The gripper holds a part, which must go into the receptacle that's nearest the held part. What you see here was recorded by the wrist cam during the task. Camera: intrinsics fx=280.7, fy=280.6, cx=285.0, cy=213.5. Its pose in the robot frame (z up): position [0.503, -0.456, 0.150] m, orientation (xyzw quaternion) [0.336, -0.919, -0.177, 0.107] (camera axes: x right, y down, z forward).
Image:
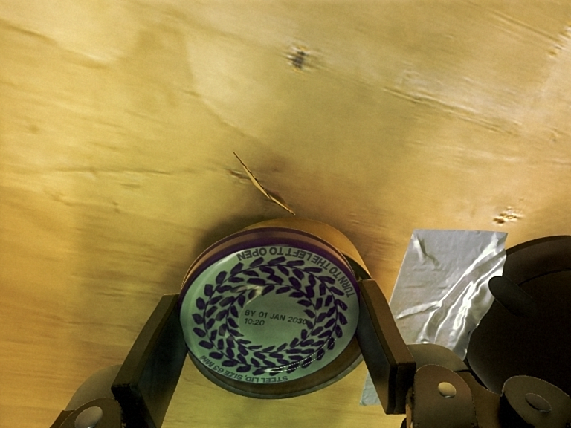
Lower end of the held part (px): (271, 304)
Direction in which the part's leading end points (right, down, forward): [-0.08, -0.40, 0.91]
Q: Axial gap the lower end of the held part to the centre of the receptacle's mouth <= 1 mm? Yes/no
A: No
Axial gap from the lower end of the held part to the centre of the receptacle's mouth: 3 mm
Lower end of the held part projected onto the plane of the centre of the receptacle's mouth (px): (270, 298)
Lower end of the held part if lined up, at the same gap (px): (285, 336)
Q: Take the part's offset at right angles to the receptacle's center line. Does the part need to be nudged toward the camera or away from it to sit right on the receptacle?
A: Away from it
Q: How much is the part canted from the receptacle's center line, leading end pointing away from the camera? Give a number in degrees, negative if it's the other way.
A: 0
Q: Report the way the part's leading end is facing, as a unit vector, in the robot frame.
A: [0.00, 0.00, -1.00]
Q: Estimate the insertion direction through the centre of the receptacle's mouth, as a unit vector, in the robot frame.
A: [0.00, 0.00, -1.00]
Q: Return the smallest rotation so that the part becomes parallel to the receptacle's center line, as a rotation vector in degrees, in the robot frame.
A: [0, 0, 0]
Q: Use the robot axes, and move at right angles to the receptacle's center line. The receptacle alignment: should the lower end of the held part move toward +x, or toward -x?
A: -x
